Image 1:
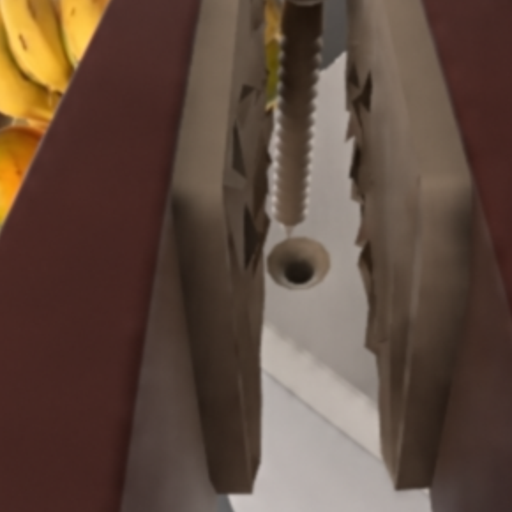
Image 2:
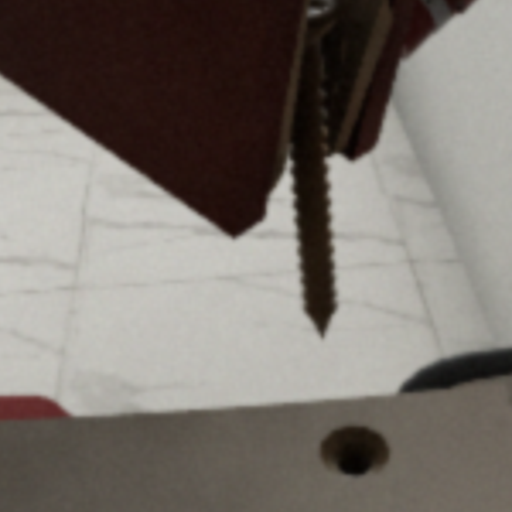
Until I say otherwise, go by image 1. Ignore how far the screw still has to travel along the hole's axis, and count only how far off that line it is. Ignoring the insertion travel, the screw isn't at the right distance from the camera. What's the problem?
It's too close to the camera.

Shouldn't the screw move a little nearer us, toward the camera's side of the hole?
No

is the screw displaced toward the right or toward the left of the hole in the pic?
toward the left

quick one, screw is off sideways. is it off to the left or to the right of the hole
to the left

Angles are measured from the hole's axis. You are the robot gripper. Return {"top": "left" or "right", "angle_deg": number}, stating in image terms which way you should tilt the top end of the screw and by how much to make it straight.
{"top": "left", "angle_deg": 5}
